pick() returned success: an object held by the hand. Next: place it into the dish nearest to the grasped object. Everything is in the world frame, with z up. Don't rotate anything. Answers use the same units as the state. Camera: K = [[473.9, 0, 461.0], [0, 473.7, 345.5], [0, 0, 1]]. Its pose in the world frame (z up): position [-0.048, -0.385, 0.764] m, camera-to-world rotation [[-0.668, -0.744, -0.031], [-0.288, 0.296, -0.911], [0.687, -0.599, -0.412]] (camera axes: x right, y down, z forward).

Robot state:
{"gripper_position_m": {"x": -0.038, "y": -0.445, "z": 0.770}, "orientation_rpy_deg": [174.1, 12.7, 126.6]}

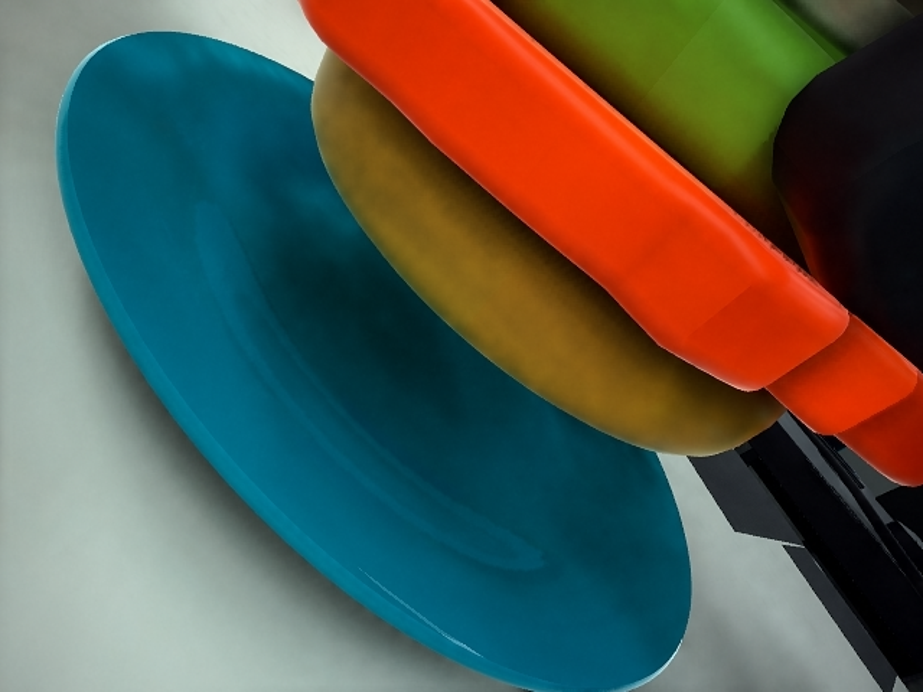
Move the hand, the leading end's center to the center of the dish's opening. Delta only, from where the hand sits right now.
{"x": 0.001, "y": -0.006, "z": -0.012}
